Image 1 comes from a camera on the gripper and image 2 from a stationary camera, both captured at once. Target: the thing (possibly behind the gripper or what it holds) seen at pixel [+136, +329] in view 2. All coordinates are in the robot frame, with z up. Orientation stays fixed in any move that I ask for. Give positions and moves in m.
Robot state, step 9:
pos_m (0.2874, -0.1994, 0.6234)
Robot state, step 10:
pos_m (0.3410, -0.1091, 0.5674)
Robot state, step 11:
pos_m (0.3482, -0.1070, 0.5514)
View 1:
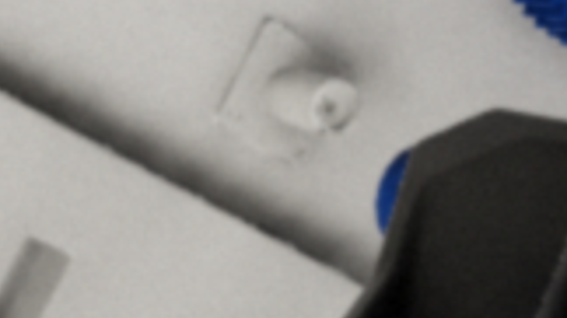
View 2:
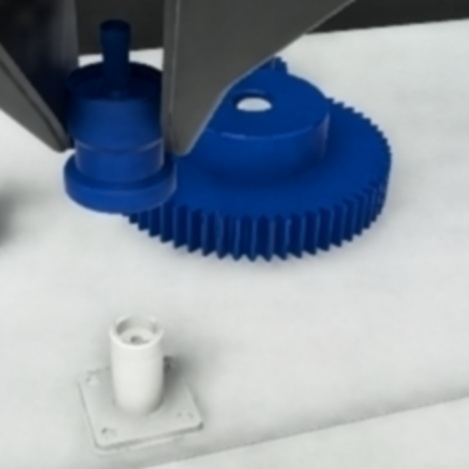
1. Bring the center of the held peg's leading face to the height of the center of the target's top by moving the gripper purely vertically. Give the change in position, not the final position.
(0.0000, 0.0000, -0.0322)
